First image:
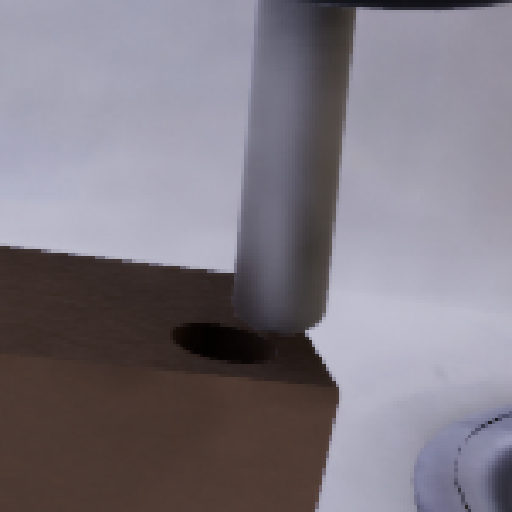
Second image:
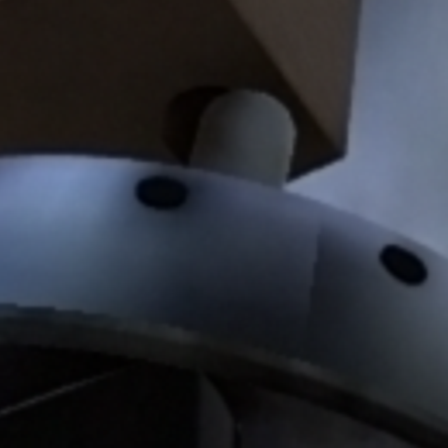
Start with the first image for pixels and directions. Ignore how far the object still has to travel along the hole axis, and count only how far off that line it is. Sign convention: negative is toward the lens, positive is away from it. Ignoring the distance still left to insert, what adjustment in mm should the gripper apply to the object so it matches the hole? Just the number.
-1.7
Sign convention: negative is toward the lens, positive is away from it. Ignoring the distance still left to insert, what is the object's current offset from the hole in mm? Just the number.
1.7
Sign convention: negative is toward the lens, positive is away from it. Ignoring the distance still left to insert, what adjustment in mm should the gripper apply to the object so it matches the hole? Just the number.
-1.7
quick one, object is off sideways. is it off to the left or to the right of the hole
to the right
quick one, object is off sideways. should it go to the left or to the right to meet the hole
to the left
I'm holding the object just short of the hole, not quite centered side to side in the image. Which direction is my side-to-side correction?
Leftward.
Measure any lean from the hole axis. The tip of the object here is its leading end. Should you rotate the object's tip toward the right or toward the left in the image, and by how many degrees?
Toward the left, 5°
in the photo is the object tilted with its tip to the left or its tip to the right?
right
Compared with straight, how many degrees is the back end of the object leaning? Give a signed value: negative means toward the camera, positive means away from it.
-5°
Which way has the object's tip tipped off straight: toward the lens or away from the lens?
Away from the lens, by 5°.
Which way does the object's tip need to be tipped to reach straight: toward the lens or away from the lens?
Toward the lens, by 5°.
